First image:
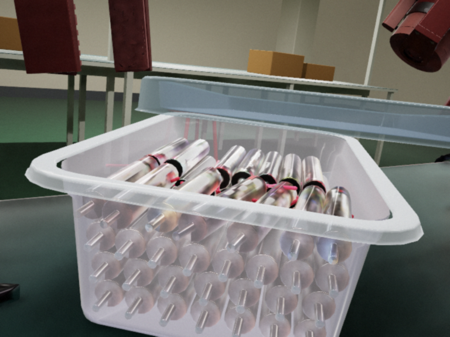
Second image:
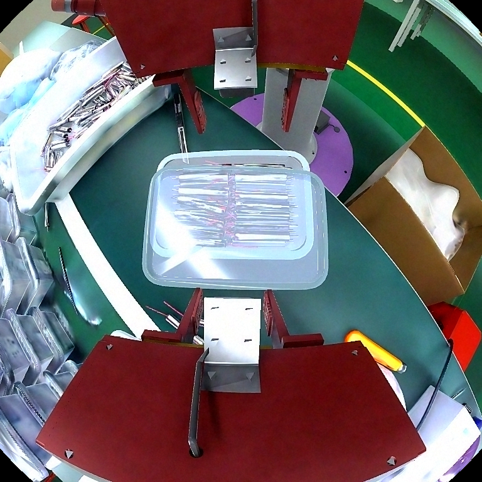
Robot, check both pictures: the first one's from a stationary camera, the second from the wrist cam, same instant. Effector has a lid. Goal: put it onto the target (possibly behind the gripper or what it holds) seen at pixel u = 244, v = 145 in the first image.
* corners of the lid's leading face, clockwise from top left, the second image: [154, 169], [320, 175], [325, 289], [143, 284]
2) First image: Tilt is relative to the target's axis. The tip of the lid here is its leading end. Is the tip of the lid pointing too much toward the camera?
Yes
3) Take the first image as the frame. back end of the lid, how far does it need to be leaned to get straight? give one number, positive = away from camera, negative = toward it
-6°
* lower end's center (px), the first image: [315, 124]
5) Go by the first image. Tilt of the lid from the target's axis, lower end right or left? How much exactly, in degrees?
1° right
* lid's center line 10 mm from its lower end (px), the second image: [236, 223]
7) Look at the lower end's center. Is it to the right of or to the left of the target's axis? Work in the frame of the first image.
right
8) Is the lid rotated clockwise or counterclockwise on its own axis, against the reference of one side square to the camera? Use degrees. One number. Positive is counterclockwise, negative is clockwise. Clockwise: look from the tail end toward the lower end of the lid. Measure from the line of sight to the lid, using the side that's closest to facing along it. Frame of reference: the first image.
3
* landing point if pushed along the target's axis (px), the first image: [310, 150]
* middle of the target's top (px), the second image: [228, 199]
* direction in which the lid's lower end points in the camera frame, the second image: [-0.03, 0.14, 0.99]
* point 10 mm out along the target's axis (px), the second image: [227, 196]
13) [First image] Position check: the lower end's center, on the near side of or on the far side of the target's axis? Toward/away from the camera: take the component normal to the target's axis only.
far side
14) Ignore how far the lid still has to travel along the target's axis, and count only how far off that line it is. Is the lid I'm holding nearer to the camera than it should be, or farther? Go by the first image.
It's farther than it should be.
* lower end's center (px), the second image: [236, 225]
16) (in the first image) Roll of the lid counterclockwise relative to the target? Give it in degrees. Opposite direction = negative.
0
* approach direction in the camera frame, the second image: [0.06, 0.12, 0.99]
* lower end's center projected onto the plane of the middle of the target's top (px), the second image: [237, 228]
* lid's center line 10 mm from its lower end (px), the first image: [318, 103]
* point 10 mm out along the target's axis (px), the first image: [247, 123]
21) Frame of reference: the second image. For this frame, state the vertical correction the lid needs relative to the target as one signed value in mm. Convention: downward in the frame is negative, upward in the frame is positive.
+31 mm
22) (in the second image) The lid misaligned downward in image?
Yes
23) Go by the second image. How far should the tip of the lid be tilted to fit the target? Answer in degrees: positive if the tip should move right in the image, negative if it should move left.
+6°
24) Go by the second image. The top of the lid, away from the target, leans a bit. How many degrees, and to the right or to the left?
6° to the right
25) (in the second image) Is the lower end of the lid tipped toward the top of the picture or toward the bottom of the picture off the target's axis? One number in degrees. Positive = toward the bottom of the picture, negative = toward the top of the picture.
1
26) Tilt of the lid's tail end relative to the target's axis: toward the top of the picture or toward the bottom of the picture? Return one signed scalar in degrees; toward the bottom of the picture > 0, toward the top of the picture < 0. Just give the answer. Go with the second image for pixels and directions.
-1
